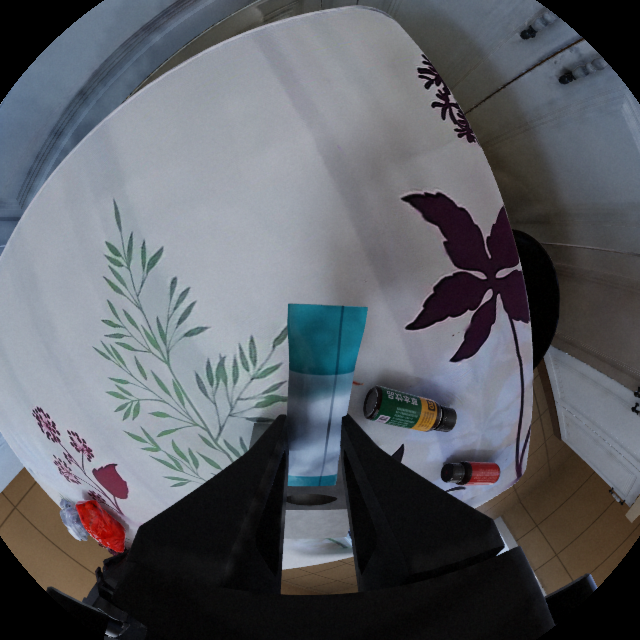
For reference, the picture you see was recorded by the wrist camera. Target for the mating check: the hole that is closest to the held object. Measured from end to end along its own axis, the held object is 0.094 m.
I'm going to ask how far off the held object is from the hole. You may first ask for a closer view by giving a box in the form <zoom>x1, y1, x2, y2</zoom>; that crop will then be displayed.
<zoom>190, 290, 480, 580</zoom>
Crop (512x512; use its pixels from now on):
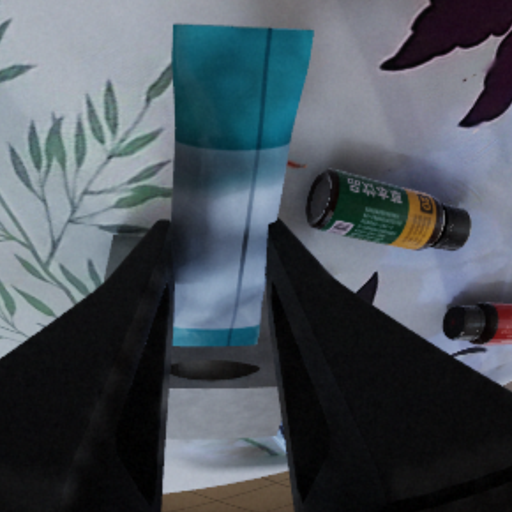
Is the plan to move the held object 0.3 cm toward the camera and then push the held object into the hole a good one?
Not yet. That move goes the wrong way. Tilt the held object's back end 4.9 degrees away from the camera, pivoting on its leading end. Move the held object 0.3 cm away from the camera. Then push it straight in.
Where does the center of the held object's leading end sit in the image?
(212, 345)
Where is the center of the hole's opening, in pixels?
(211, 370)
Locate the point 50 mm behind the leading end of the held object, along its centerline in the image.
(225, 218)
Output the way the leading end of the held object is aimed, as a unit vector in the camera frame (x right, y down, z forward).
[-0.08, 0.93, 0.35]
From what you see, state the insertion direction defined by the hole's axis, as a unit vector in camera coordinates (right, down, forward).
[-0.08, 0.96, 0.27]
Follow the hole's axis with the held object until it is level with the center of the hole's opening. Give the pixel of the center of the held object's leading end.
(208, 377)
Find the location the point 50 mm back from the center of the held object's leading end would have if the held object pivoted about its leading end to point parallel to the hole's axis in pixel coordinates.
(225, 207)
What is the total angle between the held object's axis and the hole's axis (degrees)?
4.9 degrees
